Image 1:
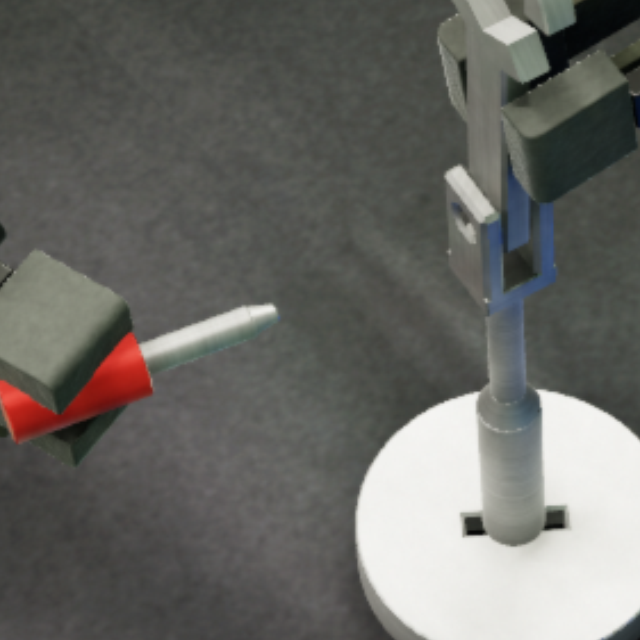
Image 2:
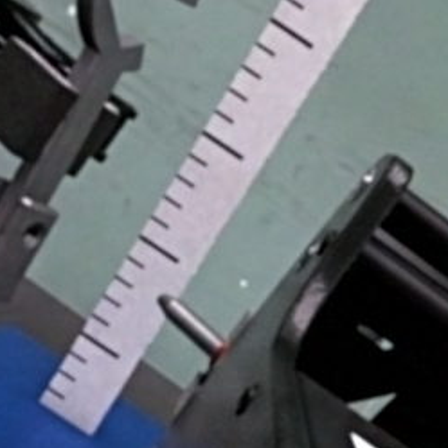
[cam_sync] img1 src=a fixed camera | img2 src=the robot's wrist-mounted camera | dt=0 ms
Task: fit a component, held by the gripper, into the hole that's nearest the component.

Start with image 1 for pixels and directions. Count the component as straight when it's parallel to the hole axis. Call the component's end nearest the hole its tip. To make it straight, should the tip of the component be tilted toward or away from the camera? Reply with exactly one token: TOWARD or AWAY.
AWAY

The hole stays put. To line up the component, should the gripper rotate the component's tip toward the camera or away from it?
Rotate the tip 5.5° away from the camera.

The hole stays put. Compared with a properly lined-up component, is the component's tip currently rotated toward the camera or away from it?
The tip is rotated 5.5° toward the camera.

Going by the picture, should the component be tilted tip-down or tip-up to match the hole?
tip-up

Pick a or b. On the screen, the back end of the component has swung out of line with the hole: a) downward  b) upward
b

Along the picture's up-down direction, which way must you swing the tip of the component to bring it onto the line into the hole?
Upward

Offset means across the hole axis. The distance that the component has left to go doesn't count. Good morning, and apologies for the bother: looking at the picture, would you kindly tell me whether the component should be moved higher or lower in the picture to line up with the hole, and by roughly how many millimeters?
Lower, by 0.9 mm

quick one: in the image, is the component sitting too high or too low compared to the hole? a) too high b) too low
a

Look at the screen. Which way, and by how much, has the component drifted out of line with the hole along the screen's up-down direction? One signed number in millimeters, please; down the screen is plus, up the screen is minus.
-0.9 mm

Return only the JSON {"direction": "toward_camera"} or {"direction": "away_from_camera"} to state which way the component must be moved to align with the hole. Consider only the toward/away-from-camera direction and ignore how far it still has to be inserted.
{"direction": "away_from_camera"}

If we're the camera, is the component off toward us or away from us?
toward us
